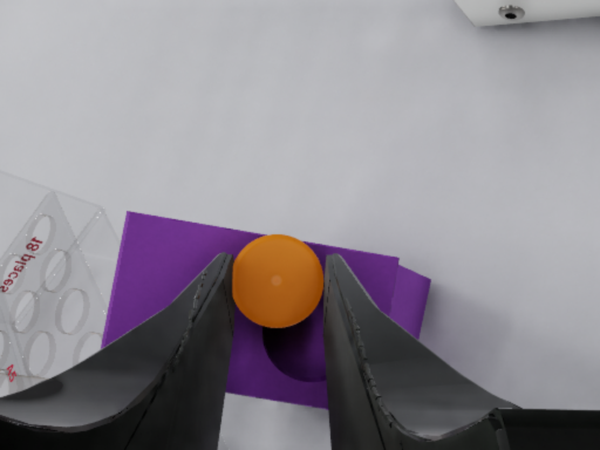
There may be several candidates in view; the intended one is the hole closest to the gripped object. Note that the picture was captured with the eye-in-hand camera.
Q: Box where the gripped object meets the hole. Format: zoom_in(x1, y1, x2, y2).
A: zoom_in(120, 110, 460, 450)
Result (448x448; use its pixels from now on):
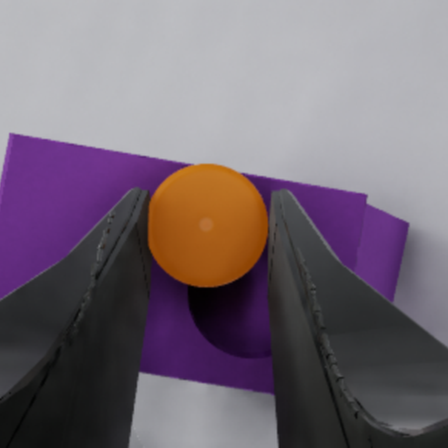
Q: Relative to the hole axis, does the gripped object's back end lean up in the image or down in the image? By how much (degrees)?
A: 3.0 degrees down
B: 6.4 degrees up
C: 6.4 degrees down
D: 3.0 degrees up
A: D
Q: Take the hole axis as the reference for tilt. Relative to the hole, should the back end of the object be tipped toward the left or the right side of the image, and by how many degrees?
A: Toward the right side, 2.8 degrees
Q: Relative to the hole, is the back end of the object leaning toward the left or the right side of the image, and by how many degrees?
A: Toward the left side, 2.8 degrees
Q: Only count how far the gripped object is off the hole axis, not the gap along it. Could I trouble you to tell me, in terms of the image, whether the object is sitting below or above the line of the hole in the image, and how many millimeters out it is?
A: Above, 12 mm
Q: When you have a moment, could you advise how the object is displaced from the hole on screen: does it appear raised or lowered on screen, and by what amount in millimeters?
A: Raised, 12 mm
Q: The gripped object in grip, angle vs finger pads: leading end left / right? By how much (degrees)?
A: 1.0 degrees right
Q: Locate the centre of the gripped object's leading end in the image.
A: (209, 226)
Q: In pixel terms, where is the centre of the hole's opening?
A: (252, 292)
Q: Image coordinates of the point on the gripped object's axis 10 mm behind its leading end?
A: (206, 224)
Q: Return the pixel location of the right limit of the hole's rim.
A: (317, 292)
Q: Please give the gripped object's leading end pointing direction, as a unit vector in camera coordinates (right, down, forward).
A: [0.02, 0.12, 0.99]
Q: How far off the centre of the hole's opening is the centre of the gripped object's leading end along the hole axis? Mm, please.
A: Can't tell exactly when looking along the axis: about 0 to 5 mm. A look from the side would help.
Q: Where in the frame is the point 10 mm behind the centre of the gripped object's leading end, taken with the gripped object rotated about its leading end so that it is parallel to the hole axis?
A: (209, 227)
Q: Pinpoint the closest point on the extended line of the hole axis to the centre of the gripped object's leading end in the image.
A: (253, 293)
